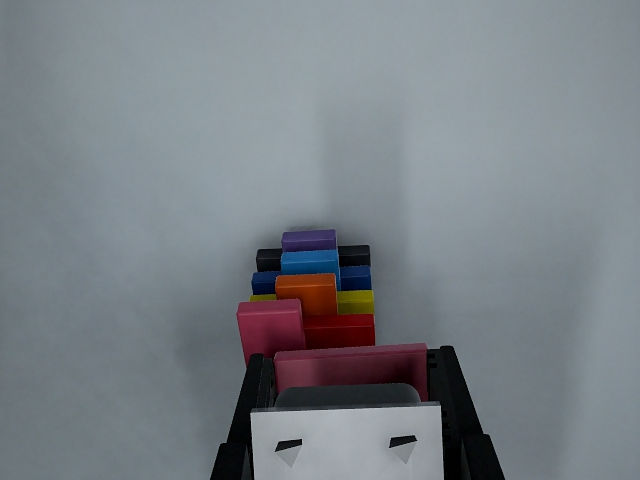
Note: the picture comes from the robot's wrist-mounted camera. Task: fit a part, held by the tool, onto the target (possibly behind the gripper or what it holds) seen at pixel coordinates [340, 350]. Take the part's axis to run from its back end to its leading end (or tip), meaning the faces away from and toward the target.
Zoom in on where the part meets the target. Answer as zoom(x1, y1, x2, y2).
zoom(200, 210, 470, 480)
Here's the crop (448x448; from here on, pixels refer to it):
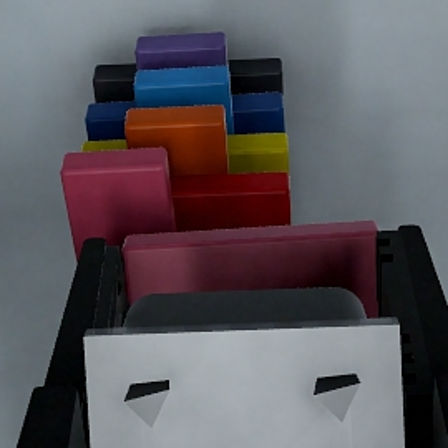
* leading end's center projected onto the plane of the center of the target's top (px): [252, 184]
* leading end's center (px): [253, 280]
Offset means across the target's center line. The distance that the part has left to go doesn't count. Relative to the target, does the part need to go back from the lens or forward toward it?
Back from the lens, 11.7 mm.
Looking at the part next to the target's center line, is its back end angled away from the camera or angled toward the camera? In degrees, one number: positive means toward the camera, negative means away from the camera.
19
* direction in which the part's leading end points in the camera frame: [0.04, -0.19, 0.98]
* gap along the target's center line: 26.8 mm
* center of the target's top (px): [233, 232]
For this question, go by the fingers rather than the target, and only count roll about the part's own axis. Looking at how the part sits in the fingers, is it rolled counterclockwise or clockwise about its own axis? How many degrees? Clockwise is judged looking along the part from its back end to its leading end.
1° counterclockwise
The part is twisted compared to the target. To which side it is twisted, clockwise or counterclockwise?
Counterclockwise
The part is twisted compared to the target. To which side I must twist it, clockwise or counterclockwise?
Clockwise
